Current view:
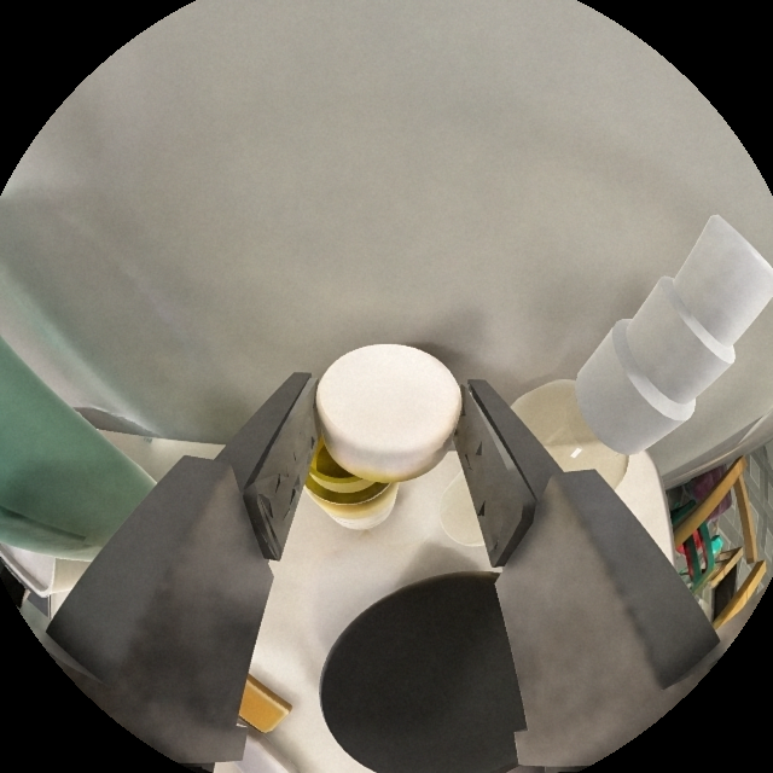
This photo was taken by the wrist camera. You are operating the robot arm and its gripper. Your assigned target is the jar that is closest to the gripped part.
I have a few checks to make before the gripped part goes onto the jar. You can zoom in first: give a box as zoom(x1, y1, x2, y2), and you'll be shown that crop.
zoom(210, 300, 550, 640)
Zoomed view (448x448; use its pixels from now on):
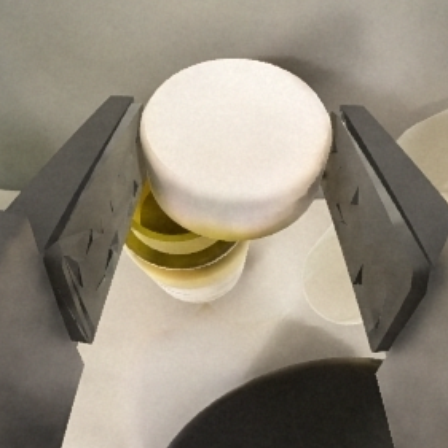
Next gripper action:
Tilt the gripped part's back end 11° toward the viewer, pivoting on its lower end. Shift the gripped part 12 mm to the left and 2 mm away from the viewer. Then guide it straight on.
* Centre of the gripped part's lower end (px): [234, 167]
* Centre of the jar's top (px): [174, 180]
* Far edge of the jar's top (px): [170, 125]
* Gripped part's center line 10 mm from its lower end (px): [236, 131]
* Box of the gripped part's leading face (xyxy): [148, 107, 318, 245]
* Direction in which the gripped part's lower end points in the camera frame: [-0.03, 0.70, 0.71]
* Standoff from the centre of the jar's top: 7 mm
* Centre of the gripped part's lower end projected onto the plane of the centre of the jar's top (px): [233, 183]
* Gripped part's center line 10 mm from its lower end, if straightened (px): [235, 140]
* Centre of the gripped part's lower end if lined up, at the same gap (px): [170, 164]
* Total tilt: 11°
